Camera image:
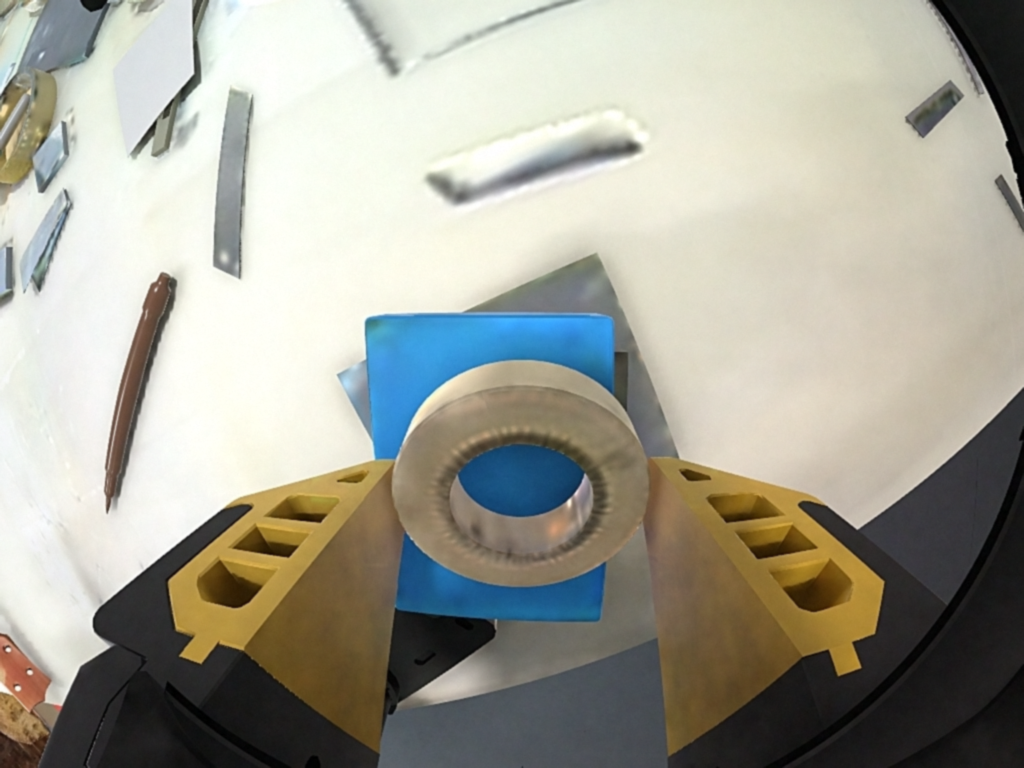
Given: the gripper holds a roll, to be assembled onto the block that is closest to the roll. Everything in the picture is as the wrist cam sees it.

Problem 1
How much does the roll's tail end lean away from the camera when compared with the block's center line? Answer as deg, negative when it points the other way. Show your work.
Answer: Leading end at (521, 468)
10 mm back along its center line: (521, 496)
If it were straight, that would be at (521, 486)
The difference has a component of 10.4 px away from the camera
At about 4.32 px/mm, that's 10.4 / 4.32 = 2.4 mm
Its tail end leans asin(2.4 / 10) = 14° that way, so its leading end points toward the camera
Answer: 14
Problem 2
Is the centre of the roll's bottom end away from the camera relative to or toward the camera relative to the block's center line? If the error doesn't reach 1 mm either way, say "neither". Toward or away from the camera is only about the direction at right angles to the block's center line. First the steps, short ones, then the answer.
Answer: Leading end at (521, 468), block at (494, 494)
Gap along the axis ≈ 19.4 mm
Pushed straight on, it lands at (519, 442)
Its miss has a component of 53.4 px toward the camera
Scale that way ≈ 3.36 px/mm
Offset = 53.4 / 3.36 = 15.9 mm
Answer: Toward
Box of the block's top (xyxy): [362, 314, 621, 621]
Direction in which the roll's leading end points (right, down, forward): [0.01, -0.43, 0.91]
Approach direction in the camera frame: [0.00, -0.19, 0.98]
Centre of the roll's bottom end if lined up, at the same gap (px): (491, 528)
